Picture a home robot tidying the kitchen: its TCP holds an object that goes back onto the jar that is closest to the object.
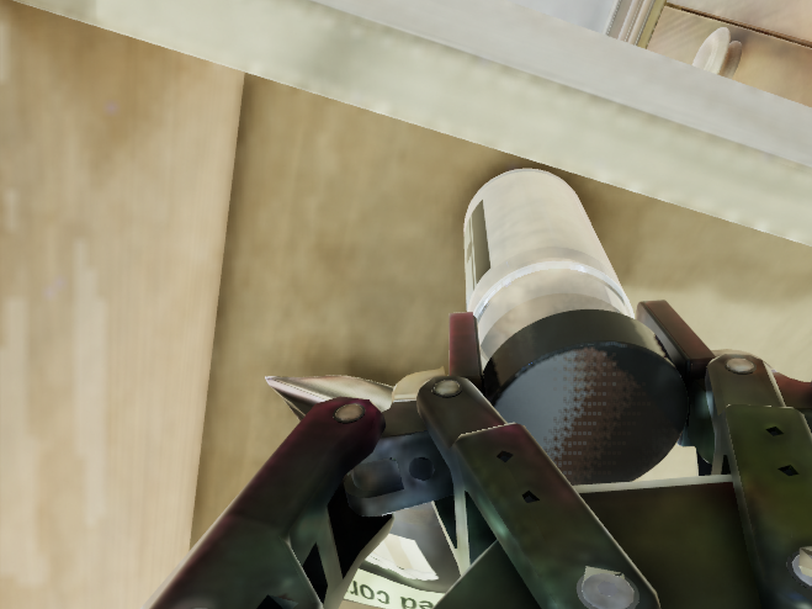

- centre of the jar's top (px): [558, 366]
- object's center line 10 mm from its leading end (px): [583, 420]
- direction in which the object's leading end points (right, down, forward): [-0.09, -0.58, 0.81]
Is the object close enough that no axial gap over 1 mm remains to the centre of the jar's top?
no
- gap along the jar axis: 7.7 mm
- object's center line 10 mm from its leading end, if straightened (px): [580, 418]
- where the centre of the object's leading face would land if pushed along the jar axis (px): [568, 372]
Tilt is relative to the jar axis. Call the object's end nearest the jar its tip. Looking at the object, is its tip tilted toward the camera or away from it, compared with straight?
toward
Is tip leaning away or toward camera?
toward
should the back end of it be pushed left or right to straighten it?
left
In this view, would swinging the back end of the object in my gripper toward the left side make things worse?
No
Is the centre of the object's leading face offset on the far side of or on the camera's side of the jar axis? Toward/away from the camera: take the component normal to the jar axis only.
far side
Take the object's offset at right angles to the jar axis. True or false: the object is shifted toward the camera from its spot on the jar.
False
